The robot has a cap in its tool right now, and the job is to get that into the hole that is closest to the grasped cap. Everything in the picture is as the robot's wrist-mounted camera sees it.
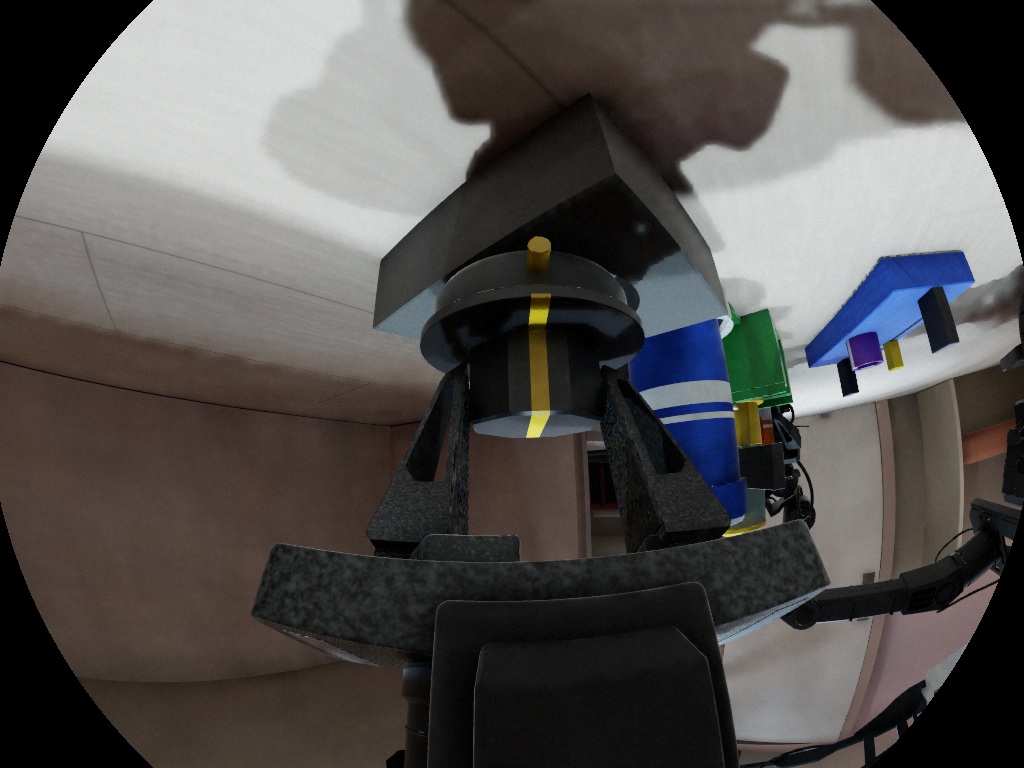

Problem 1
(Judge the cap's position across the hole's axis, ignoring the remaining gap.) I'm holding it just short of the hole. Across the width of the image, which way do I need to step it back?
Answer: To the right.
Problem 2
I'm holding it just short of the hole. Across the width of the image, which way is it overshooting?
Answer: To the left.
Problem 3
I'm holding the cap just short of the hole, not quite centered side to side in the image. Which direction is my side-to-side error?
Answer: Leftward.
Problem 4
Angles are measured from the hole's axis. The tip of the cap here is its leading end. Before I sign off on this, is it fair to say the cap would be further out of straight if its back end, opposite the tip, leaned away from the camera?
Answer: No
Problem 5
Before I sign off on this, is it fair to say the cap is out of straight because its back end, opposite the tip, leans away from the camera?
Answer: No
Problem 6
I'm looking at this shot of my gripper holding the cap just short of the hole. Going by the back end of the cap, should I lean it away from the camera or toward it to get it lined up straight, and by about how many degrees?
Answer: Away from the camera, 4.0°
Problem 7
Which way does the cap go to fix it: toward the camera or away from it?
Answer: Away from the camera, 35.1 mm.
